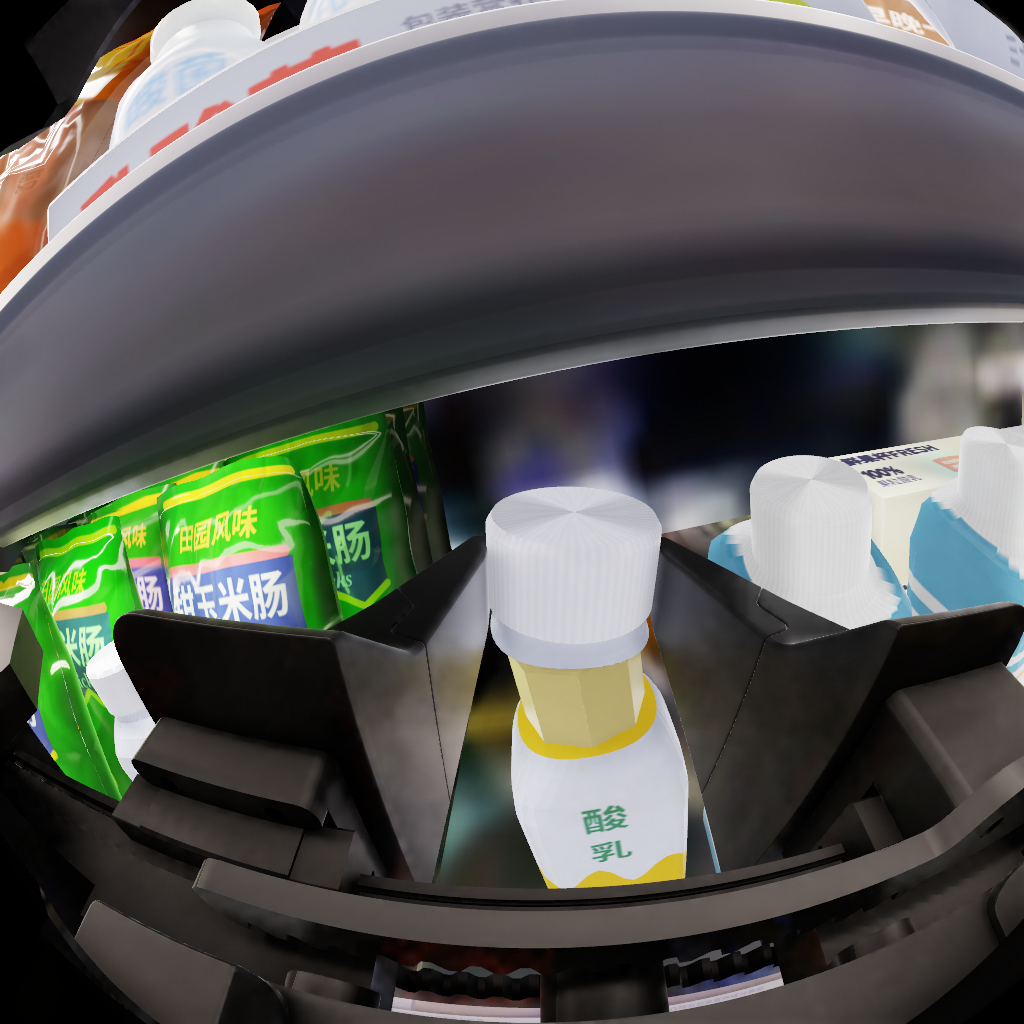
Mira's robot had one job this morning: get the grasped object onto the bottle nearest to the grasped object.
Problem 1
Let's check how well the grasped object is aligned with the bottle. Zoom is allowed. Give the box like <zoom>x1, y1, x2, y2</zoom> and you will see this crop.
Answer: <zoom>440, 470, 680, 710</zoom>
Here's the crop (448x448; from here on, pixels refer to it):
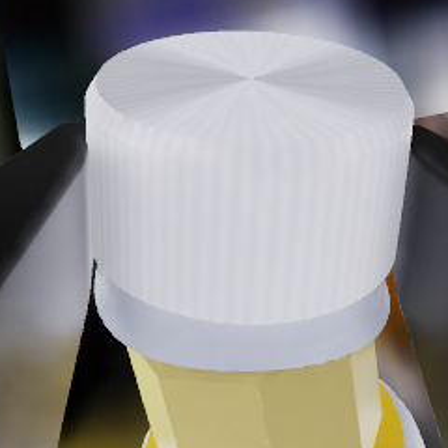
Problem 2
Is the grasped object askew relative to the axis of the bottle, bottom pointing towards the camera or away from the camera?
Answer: away
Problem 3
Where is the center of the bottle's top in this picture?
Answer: (244, 308)
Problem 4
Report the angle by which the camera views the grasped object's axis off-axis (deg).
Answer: 57
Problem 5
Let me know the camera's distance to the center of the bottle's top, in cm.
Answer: 11.5 cm
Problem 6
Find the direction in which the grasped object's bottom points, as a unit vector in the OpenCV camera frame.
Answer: [0.01, 0.93, 0.36]
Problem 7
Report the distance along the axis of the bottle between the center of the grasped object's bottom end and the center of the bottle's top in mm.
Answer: 4.3 mm
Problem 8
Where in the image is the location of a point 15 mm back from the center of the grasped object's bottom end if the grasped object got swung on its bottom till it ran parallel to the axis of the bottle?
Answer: (218, 171)
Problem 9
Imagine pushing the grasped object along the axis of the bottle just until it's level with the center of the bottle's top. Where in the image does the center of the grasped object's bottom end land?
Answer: (247, 307)
